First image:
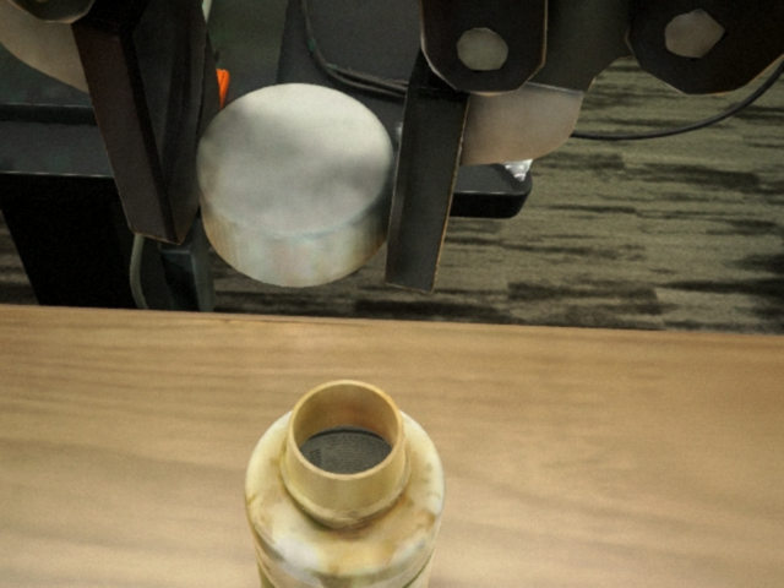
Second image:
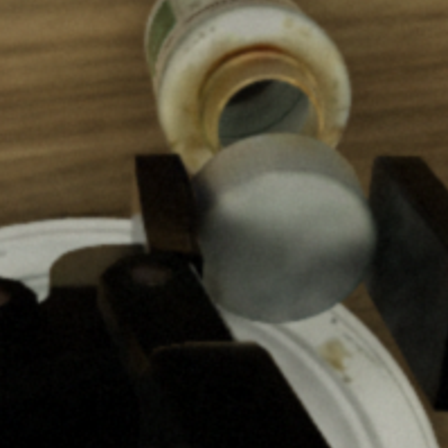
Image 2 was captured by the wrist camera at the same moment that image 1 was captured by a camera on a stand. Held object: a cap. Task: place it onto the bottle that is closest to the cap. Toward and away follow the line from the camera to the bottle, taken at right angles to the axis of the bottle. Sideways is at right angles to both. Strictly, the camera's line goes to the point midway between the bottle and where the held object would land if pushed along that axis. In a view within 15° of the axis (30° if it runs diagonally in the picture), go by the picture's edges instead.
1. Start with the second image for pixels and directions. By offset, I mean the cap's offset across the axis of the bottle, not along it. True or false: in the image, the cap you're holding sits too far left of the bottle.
True
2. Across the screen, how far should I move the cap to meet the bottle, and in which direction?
5.9 mm to the right
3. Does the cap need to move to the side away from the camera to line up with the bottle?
Yes
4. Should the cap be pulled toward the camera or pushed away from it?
pushed
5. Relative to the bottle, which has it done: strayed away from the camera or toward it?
toward
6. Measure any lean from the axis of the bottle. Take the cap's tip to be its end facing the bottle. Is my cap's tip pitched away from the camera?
No.
